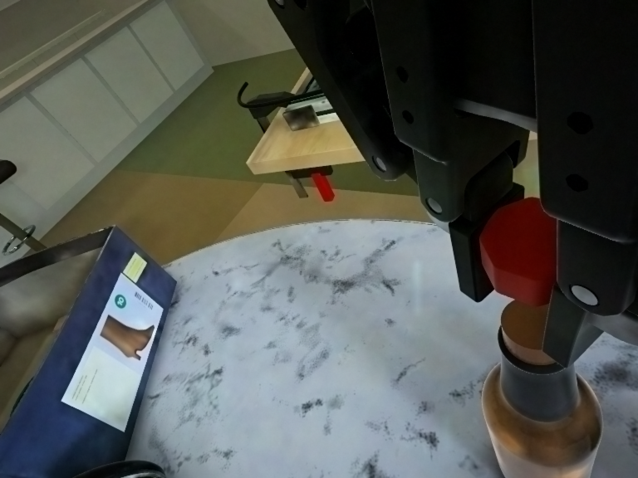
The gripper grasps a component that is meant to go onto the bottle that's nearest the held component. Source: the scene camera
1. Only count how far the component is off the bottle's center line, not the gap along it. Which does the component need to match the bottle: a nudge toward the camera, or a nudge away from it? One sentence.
It needs a nudge away from the camera.
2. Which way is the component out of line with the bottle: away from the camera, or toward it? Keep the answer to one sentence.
It is out of line toward the camera.
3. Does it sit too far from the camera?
No.
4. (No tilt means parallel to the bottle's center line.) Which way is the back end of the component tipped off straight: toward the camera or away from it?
The back end is tipped toward the camera.
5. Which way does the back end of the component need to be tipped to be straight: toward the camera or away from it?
The back end needs to be tipped away from the camera.
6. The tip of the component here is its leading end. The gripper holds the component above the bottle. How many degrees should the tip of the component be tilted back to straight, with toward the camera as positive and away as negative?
+8°
